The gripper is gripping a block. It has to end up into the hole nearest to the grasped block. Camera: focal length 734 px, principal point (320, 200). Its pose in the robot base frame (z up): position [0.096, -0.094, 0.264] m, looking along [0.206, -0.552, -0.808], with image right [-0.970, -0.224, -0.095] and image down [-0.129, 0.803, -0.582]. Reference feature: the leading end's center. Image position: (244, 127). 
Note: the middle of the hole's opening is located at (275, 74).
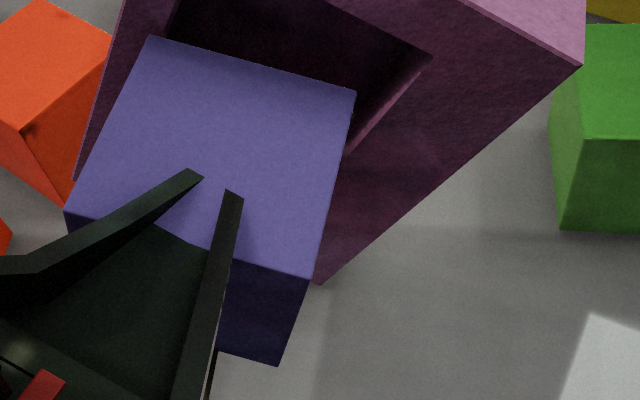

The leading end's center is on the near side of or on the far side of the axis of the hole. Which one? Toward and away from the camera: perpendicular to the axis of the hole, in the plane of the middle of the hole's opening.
Far side
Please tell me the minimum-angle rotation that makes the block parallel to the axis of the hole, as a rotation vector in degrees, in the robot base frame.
[0, 0, -1]
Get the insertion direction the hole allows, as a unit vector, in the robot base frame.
[0.00, -1.00, 0.00]
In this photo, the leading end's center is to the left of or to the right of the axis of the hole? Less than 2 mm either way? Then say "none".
Left
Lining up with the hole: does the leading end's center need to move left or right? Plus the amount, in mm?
3 mm right
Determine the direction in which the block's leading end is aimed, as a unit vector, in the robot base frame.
[0.01, -1.00, 0.00]
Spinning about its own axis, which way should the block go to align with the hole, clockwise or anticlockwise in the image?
It should go clockwise.
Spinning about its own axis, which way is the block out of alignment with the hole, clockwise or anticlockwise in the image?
It's out anticlockwise.
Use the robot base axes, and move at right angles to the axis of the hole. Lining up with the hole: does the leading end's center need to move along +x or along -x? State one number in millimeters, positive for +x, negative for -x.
-13
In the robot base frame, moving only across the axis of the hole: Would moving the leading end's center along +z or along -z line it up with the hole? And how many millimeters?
23 mm +z
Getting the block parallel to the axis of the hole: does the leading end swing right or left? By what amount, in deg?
0°
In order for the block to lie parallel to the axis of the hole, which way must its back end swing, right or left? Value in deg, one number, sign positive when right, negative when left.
0
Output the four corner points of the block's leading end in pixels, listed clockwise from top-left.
(148, 28), (360, 91), (320, 205), (151, 156)
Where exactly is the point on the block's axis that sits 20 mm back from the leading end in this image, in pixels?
(225, 178)
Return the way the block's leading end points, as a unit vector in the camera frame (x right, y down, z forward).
[0.22, -0.80, 0.56]
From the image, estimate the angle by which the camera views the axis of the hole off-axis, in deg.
48
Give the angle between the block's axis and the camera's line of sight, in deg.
53
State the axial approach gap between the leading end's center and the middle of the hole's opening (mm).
1
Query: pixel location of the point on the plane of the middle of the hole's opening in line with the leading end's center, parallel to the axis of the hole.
(245, 124)
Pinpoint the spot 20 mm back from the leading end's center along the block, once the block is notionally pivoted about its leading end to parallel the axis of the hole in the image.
(225, 178)
